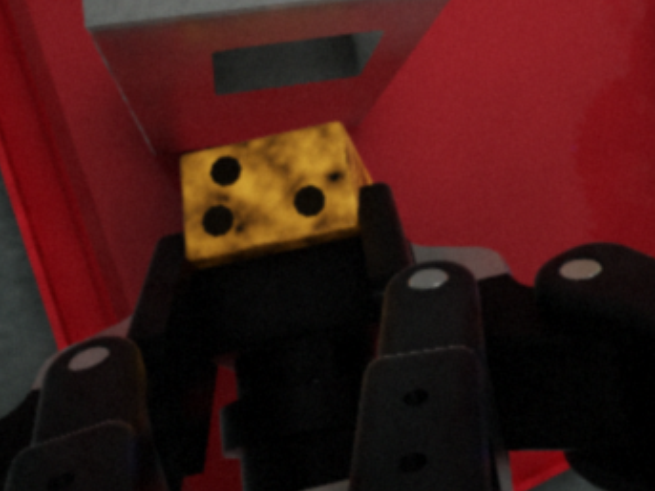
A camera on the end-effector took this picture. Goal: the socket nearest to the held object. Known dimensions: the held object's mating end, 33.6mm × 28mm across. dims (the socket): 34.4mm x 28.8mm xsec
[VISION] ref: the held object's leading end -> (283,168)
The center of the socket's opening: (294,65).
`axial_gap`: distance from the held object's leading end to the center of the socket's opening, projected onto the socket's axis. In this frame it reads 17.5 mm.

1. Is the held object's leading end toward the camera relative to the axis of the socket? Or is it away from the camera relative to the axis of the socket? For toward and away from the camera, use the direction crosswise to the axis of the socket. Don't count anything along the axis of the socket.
away
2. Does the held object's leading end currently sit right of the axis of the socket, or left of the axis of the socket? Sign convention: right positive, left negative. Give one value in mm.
-4.6
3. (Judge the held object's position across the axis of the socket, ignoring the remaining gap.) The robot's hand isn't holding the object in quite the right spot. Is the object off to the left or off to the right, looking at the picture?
It's off to the left.
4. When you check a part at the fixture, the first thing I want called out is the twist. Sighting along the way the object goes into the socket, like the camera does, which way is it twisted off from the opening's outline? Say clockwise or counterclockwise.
counterclockwise
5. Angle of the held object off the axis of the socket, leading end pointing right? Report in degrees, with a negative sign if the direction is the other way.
1
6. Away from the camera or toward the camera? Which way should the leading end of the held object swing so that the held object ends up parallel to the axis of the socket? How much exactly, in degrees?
14° toward
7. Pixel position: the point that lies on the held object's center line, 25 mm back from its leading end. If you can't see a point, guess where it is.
(300,306)
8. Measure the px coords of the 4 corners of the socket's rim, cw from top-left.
(211,51), (386,29), (359,76), (215,95)
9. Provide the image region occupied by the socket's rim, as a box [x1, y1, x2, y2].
[211, 29, 386, 95]
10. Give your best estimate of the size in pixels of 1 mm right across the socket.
5.6
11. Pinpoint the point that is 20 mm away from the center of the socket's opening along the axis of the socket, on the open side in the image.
(310,174)
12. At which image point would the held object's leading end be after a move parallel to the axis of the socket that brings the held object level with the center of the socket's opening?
(269,74)
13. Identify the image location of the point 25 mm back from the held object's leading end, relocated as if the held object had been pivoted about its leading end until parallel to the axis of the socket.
(304,309)
